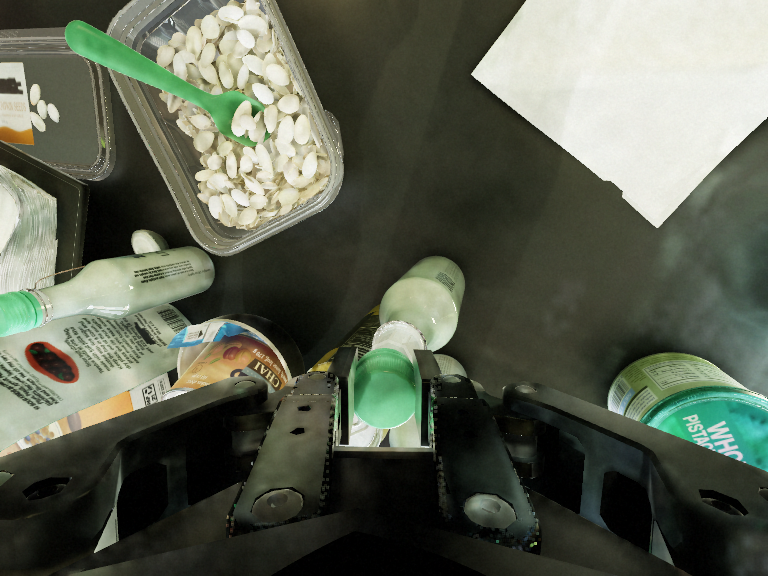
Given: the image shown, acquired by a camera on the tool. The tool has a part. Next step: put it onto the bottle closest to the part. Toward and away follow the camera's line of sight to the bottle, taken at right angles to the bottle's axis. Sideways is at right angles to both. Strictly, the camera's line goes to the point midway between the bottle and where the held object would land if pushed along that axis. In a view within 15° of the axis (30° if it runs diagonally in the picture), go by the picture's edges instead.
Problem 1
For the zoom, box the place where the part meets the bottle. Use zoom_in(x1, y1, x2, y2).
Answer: zoom_in(350, 310, 460, 420)
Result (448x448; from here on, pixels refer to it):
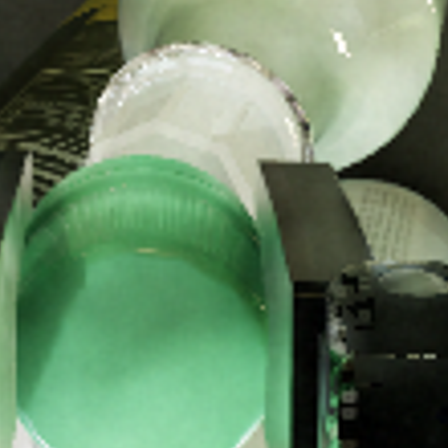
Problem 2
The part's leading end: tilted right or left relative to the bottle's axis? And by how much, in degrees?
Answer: Left, 13 degrees
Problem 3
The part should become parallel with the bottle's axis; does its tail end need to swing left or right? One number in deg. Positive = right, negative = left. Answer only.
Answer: -13
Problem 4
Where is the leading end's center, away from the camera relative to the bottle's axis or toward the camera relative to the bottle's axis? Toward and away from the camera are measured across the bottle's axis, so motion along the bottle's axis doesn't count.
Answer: Away
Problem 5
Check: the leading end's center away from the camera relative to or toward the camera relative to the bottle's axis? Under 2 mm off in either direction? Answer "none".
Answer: none
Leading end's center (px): [141, 268]
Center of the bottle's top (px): [165, 212]
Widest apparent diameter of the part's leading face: 249 px
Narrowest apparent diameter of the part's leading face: 223 px
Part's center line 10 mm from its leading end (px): [140, 320]
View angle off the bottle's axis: 29 degrees
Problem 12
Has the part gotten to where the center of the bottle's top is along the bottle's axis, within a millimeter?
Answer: No
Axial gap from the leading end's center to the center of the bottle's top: 10 mm
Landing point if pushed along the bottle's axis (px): [165, 226]
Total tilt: 14 degrees
